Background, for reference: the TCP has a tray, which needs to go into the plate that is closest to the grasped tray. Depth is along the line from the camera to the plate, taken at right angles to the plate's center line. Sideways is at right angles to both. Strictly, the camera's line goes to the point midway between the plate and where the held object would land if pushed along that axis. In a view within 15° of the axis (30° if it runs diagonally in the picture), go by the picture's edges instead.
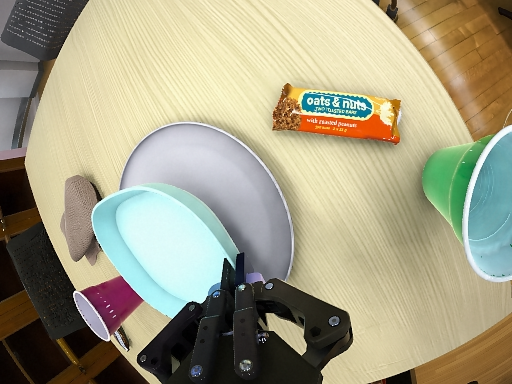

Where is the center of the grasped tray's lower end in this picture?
(177, 255)
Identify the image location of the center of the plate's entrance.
(185, 233)
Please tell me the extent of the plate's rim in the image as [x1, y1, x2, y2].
[119, 124, 291, 318]
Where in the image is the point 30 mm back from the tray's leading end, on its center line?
(162, 273)
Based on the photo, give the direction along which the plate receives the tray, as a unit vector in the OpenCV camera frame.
[0.34, -0.20, 0.92]
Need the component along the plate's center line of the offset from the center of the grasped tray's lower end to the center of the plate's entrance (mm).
34.7 mm
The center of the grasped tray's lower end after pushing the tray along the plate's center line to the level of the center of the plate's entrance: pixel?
(195, 243)
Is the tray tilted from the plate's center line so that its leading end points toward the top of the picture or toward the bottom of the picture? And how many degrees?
Up, 14°
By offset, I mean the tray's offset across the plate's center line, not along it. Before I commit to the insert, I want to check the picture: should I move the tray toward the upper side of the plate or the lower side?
Move it toward the upper side in the picture.
